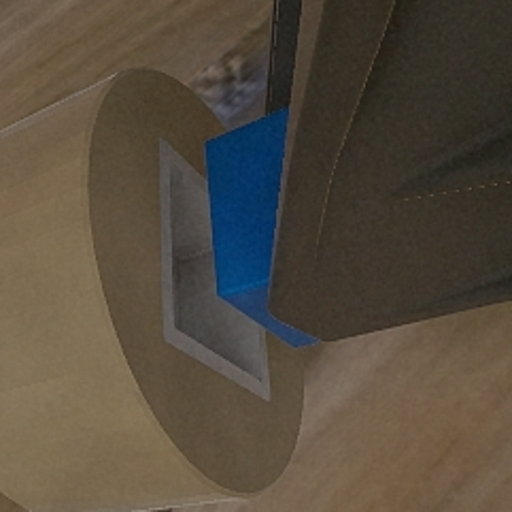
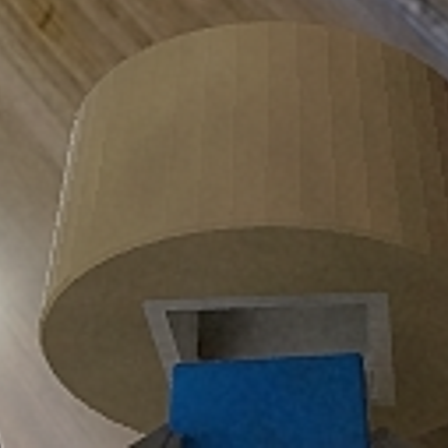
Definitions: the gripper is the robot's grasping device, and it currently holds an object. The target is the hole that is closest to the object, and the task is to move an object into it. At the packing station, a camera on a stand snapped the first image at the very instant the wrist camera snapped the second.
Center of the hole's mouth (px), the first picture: [217, 274]
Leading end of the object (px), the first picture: [249, 249]
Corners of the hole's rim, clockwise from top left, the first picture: [169, 159], [250, 235], [262, 382], [173, 327]
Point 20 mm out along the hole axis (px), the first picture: [338, 239]
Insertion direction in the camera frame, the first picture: [-0.83, 0.25, 0.50]
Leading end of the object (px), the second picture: [277, 400]
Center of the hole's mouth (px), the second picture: [275, 356]
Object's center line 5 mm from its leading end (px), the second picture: [278, 441]
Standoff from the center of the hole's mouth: 7.4 mm
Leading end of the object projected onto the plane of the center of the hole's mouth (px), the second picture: [277, 344]
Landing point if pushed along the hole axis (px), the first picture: [206, 262]
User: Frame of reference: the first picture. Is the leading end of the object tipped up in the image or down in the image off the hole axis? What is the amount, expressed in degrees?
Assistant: Down, 1°
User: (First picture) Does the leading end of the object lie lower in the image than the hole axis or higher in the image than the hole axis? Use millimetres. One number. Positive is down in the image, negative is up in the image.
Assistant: -2.4
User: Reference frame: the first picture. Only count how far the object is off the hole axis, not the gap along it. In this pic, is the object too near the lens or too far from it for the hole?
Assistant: Too near
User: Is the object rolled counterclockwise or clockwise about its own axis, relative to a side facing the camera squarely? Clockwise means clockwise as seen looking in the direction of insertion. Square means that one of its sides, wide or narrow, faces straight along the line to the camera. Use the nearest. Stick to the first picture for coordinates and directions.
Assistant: Clockwise
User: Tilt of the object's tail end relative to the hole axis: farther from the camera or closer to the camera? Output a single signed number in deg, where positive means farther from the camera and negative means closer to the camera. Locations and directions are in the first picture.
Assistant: 0
